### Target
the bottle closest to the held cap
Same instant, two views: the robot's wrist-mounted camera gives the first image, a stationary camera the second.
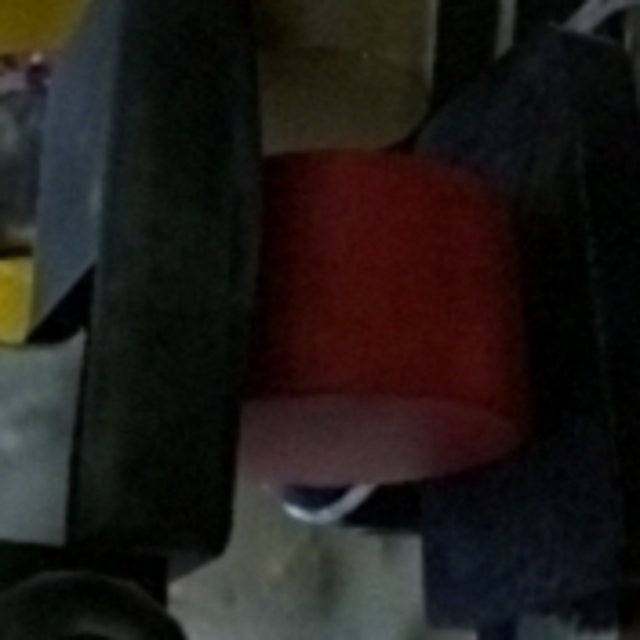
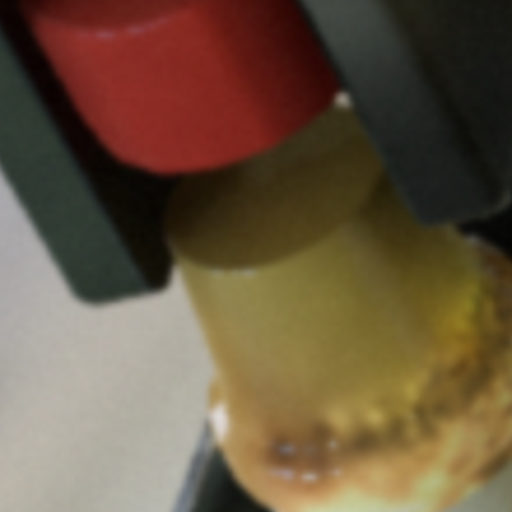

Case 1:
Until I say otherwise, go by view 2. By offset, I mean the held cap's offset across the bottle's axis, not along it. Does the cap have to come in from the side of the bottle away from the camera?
Yes
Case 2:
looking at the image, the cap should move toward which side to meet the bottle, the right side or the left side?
the left side
